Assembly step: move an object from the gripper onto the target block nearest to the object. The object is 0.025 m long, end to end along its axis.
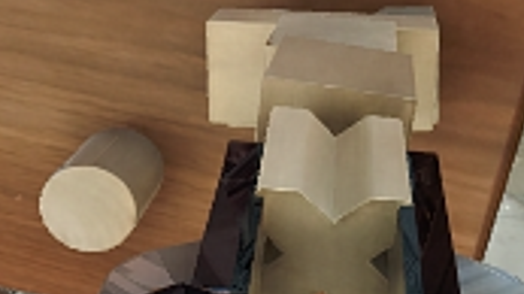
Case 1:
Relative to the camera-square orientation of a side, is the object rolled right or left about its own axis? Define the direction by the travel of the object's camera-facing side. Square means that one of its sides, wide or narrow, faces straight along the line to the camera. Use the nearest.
Right
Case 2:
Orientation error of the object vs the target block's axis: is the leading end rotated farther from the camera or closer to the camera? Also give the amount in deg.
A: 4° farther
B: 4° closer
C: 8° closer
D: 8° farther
C
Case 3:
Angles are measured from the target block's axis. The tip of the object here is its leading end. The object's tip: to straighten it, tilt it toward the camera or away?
Away, by 8°.
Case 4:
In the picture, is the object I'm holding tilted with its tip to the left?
Yes
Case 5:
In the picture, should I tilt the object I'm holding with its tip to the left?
No
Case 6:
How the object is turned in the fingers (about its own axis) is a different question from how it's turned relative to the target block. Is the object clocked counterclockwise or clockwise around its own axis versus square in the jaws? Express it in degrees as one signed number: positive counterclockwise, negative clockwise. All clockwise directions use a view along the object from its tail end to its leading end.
-2
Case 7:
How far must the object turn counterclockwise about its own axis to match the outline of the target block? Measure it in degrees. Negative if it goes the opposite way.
-1
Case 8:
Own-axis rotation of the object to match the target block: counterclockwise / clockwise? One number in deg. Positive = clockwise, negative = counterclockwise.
1
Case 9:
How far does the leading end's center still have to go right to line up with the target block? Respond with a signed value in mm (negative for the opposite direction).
0
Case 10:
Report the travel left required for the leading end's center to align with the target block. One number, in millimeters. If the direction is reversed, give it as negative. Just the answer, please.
0
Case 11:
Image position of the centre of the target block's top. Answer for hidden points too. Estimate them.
(329, 158)
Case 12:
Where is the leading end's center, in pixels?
(330, 167)
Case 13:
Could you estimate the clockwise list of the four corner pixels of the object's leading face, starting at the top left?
(271, 104), (403, 118), (385, 225), (261, 214)
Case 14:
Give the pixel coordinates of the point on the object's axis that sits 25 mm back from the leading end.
(326, 258)
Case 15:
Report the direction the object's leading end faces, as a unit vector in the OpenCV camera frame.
[-0.05, -0.42, 0.91]
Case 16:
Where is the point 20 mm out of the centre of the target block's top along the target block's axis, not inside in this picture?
(320, 209)
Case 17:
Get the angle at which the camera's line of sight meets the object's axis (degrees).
34°
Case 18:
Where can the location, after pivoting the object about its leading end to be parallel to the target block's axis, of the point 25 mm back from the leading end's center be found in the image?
(318, 237)
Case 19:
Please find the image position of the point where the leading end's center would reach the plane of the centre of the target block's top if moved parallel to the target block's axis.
(332, 158)
